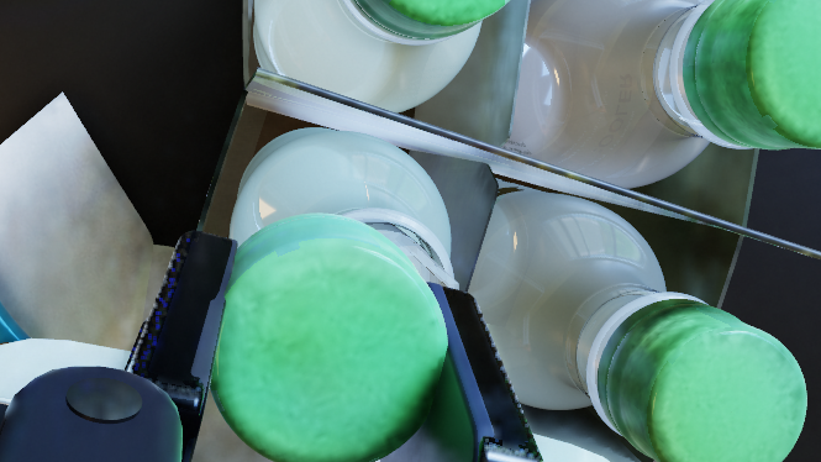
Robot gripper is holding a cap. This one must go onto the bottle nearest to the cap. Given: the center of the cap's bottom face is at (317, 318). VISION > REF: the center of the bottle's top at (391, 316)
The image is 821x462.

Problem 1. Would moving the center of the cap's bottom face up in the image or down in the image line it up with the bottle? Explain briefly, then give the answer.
Leading end at (317, 318), bottle at (391, 316)
Gap along the axis ≈ 13.9 mm
Pushed straight on, it lands at (309, 294)
Its miss has a component of 23.4 px up in the image
Scale that way ≈ 7.1 px/mm
Offset = 23.4 / 7.1 = 3.3 mm
Final answer: down
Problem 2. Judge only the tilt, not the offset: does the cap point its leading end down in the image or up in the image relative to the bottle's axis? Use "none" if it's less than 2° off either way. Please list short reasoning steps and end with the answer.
Leading end at (317, 318)
10 mm back along its center line: (323, 340)
If it were straight, that would be at (323, 340)
The difference has a component of 0.1 px down in the image
At about 8.9 px/mm, that's 0.1 / 8.9 = 0.0 mm
Its tail end leans asin(0.0 / 10) = 0° that way
Final answer: none
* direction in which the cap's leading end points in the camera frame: [-0.11, -0.14, 0.98]
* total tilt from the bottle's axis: 0°
